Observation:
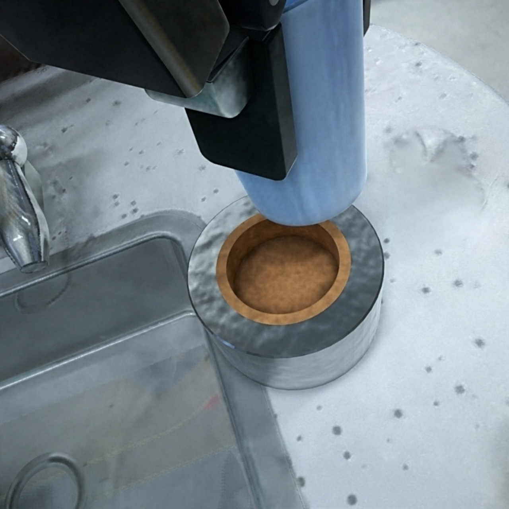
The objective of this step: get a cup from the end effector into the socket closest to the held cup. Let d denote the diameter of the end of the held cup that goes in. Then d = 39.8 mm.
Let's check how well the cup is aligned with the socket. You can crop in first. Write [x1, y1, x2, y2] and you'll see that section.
[190, 100, 480, 390]
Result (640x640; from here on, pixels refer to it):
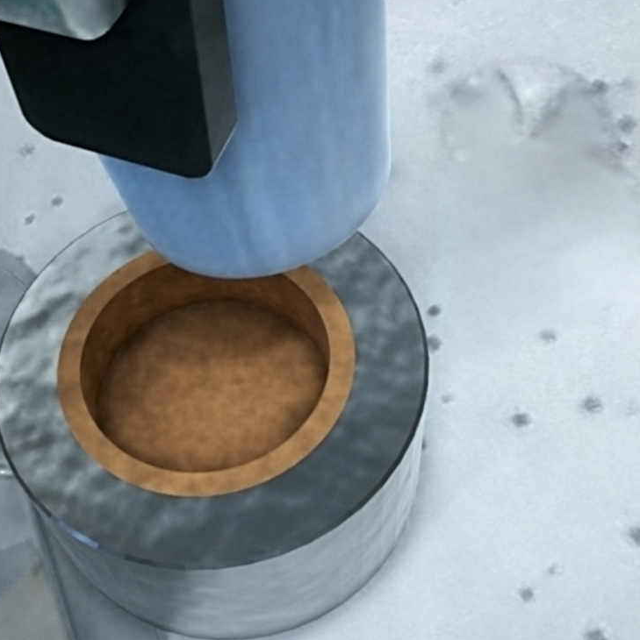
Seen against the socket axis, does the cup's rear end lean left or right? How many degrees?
6° left
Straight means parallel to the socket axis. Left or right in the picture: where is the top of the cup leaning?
Left
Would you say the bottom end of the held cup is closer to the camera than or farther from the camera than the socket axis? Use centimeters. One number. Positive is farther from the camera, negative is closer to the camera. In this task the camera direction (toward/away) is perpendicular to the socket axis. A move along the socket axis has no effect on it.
1.27
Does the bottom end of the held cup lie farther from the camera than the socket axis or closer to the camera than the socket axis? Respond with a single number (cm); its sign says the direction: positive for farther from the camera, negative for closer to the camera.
1.27
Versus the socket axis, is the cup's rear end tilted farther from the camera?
Yes
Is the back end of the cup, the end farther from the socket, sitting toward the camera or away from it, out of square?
Away from it
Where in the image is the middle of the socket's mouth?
(202, 357)
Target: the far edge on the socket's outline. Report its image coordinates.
(186, 258)
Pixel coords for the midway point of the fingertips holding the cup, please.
(214, 1)
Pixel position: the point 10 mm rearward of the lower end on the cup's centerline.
(245, 131)
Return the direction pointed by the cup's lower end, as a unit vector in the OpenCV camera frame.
[0.29, 0.57, 0.77]
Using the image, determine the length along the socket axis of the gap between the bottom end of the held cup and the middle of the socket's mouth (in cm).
2.52
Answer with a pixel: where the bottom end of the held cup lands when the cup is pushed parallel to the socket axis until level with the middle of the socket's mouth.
(271, 278)
